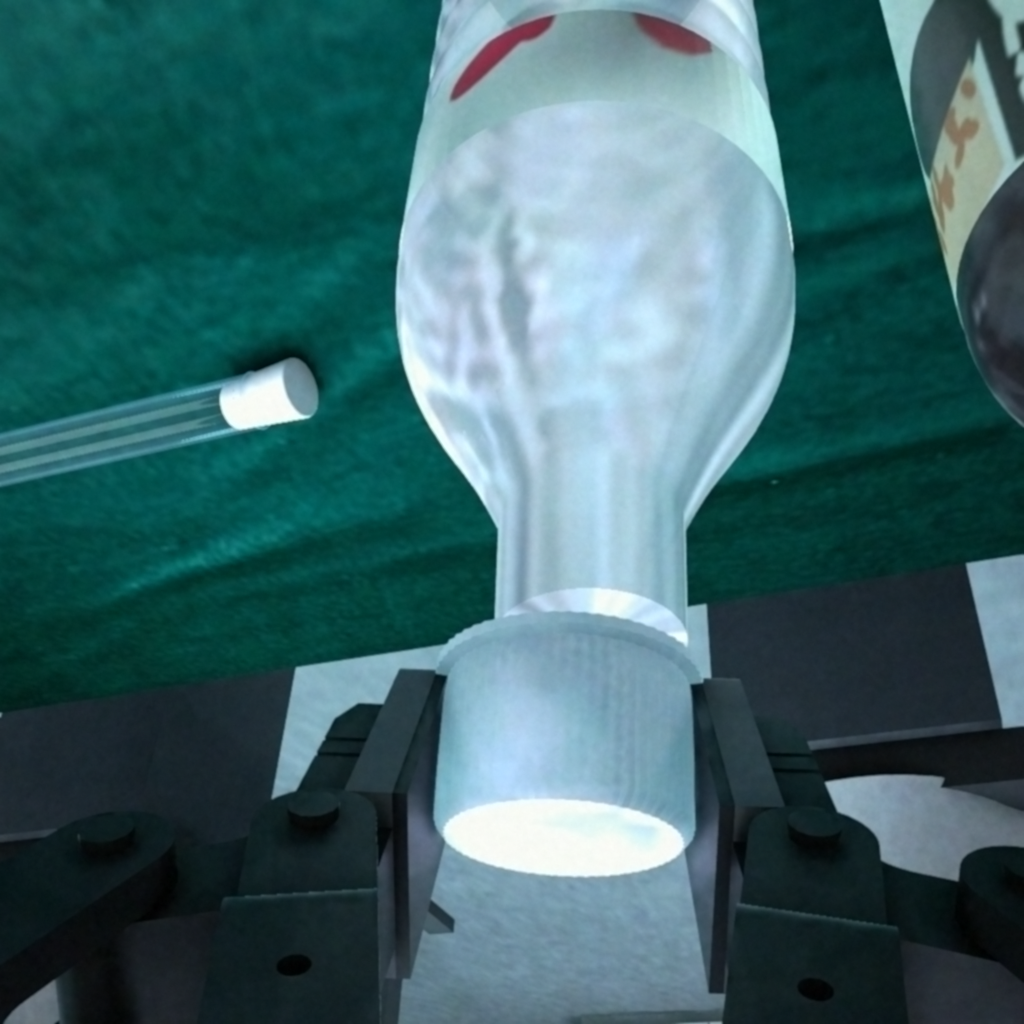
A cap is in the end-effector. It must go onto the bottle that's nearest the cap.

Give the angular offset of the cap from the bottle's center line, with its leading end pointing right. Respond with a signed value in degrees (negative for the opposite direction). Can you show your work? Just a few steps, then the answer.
Leading end at (568,674)
20 mm back along its center line: (563,824)
If it were straight, that would be at (565,820)
The difference has a component of 2.4 px left
At about 8.29 px/mm, that's 2.4 / 8.29 = 0.3 mm
Its back end leans asin(0.3 / 20) = 1° that way, so its leading end points right
=> 1
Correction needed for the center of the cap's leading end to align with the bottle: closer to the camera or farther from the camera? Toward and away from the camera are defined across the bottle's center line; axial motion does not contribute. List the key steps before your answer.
Leading end at (568,674), bottle at (590,643)
Gap along the axis ≈ 5.7 mm
Pushed straight on, it lands at (569,637)
Its miss has a component of 6.1 px closer to the camera
Scale that way ≈ 3.88 px/mm
Offset = 6.1 / 3.88 = 1.6 mm
=> Farther
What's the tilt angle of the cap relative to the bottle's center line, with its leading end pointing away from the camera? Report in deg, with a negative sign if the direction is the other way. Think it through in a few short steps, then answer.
If it were straight, the cap would be seen about 60° from end-on
It's seen about 64° from end-on
Its back end leans 64 - 60 = 4° farther from the camera, so its leading end points closer to the camera
=> -4
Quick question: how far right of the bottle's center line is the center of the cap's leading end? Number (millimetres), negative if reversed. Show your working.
Leading end at (568,674), bottle at (590,643)
Gap along the axis ≈ 5.7 mm
Pushed straight on, it lands at (569,637)
Its miss has a component of 21.0 px left
Scale that way ≈ 7.46 px/mm
Offset = 21.0 / 7.46 = 2.8 mm
=> -2.8
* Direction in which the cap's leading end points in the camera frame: [0.06, -0.83, 0.55]
